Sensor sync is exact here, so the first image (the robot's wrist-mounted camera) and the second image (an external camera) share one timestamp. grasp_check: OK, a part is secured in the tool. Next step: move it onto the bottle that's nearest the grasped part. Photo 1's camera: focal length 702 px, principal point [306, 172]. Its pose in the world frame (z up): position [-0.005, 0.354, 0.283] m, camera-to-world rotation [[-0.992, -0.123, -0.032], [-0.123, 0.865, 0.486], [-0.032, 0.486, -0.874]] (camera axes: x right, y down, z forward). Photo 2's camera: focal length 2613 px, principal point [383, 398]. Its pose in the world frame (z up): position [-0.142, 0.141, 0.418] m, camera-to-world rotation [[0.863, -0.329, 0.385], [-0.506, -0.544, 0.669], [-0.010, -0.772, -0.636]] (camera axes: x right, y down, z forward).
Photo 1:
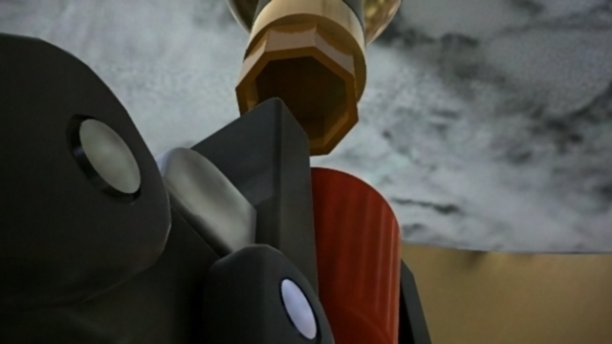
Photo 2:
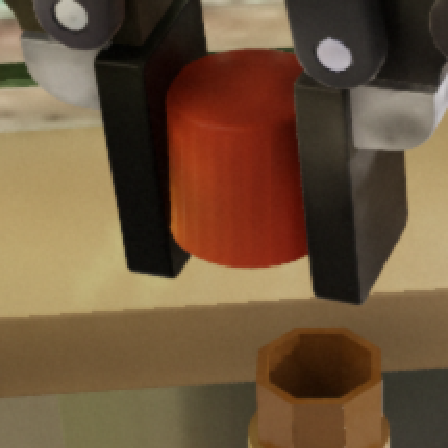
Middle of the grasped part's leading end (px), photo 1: [313, 242]
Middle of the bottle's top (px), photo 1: [297, 105]
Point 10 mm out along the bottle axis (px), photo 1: [294, 135]
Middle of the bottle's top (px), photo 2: [318, 365]
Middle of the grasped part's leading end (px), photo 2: [252, 223]
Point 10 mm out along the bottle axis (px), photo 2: [316, 309]
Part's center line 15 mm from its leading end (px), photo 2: [247, 130]
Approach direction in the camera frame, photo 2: [0.01, 0.77, 0.64]
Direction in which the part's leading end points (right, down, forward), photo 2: [0.02, 0.80, 0.60]
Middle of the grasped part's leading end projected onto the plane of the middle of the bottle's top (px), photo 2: [258, 336]
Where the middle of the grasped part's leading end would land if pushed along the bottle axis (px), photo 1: [316, 168]
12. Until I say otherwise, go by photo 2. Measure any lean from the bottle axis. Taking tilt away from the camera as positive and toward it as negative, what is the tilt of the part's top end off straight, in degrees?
+2.9°
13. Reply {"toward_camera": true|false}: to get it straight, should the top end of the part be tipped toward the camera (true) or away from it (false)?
{"toward_camera": true}
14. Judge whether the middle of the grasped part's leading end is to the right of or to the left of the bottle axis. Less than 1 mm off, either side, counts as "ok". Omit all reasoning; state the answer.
Left
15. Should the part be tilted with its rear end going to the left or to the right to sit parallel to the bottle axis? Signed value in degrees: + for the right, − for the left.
0.1
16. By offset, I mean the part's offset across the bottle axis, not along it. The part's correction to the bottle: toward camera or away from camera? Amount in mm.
Toward camera, 7.1 mm.
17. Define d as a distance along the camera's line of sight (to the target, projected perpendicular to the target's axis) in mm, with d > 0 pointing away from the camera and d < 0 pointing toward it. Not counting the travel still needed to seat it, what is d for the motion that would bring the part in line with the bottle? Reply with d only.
-7.1
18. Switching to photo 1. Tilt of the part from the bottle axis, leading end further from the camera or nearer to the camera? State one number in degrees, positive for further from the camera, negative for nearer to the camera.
-2.6
